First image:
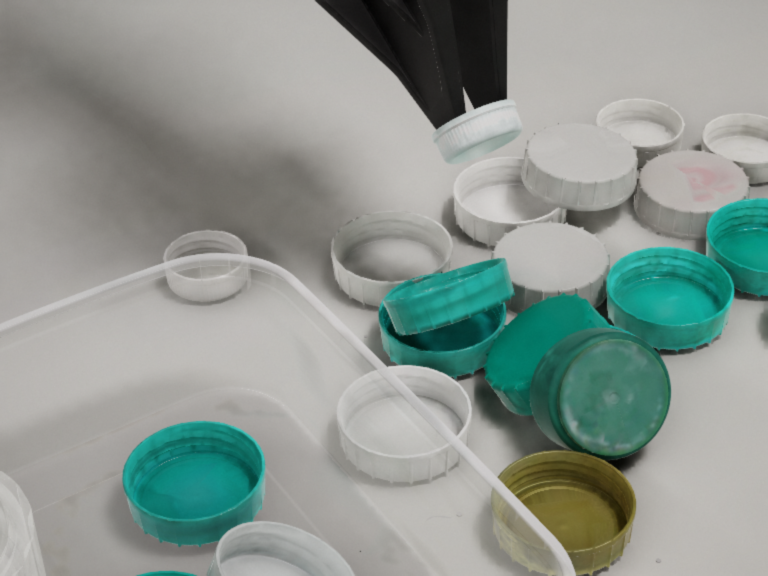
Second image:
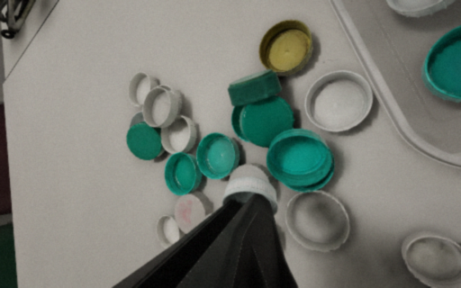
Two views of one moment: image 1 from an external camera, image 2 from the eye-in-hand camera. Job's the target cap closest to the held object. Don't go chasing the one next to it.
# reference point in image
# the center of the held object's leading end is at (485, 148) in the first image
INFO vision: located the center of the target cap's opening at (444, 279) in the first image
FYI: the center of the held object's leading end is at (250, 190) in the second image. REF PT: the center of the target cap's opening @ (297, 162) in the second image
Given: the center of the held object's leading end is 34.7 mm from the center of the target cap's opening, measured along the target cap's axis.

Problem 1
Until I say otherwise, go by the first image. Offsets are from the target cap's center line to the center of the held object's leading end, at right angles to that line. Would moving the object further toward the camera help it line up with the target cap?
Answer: No

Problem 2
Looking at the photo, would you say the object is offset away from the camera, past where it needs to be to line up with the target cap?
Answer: No

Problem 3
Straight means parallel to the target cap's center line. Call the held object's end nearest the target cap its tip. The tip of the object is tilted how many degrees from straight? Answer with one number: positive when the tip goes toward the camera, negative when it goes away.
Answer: +11°

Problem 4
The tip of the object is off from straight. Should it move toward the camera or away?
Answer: away

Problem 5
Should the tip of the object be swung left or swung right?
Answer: It should be swung left.

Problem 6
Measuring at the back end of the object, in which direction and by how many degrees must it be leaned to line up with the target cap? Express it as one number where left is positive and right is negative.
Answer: -4°
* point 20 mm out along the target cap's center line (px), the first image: (423, 219)
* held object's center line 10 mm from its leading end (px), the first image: (472, 119)
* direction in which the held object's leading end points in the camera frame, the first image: [0.39, 0.92, -0.11]
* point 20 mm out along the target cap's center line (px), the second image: (298, 183)
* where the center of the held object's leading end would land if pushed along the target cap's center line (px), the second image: (258, 153)
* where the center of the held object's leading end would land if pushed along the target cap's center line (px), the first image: (521, 254)
